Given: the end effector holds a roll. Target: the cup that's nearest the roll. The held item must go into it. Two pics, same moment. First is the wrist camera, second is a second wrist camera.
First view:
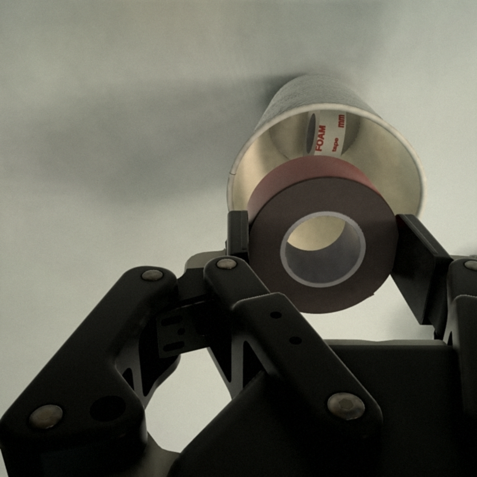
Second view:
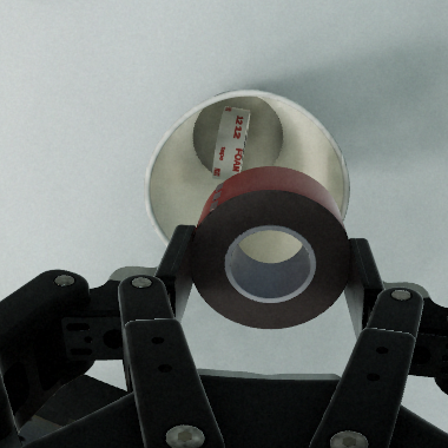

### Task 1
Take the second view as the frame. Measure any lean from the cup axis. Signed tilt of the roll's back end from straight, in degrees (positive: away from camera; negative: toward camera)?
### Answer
+2°
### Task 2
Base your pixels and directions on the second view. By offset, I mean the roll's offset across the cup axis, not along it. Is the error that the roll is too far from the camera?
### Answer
Yes
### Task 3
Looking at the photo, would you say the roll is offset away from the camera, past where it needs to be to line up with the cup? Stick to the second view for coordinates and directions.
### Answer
Yes
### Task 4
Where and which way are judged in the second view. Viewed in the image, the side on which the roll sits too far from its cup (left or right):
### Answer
Right
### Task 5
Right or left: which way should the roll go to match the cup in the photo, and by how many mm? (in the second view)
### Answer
Left, 5 mm
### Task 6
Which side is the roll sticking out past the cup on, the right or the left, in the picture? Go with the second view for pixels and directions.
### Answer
right
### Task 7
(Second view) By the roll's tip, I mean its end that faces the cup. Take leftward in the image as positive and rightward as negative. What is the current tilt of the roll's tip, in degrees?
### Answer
-6°
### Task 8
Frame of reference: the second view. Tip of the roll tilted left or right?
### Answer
Right
